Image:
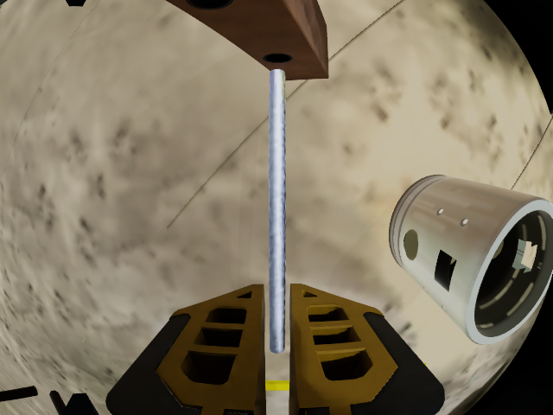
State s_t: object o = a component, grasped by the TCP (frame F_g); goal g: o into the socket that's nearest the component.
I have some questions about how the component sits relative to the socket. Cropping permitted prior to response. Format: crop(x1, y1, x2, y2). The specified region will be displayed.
crop(230, 30, 340, 140)
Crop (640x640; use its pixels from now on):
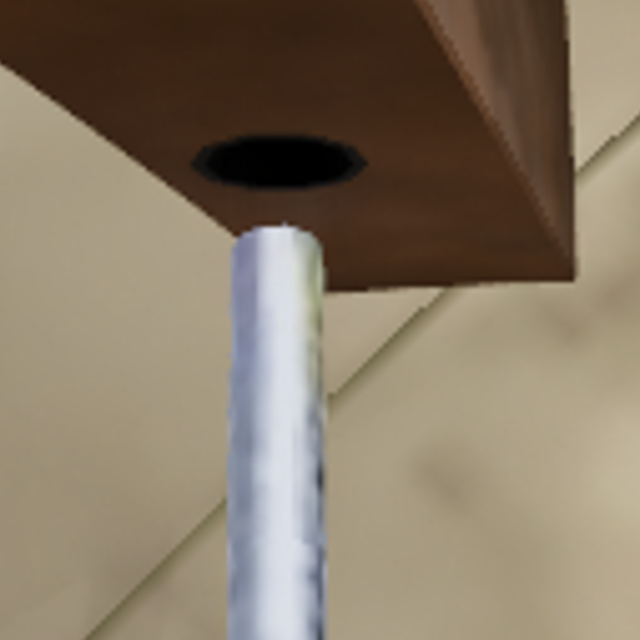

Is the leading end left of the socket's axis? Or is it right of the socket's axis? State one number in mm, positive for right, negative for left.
-0.2

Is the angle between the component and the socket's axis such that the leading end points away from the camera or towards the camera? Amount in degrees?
Away, 11°

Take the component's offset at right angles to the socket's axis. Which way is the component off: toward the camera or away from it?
Away from the camera, 7.6 mm.

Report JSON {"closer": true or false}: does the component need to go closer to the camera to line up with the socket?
{"closer": true}
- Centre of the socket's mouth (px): (279, 163)
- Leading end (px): (276, 243)
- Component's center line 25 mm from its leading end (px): (277, 589)
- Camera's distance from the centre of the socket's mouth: 10.0 cm
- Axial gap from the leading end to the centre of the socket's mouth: 3.1 mm
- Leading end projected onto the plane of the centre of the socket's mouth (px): (276, 200)
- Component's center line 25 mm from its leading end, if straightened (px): (277, 601)
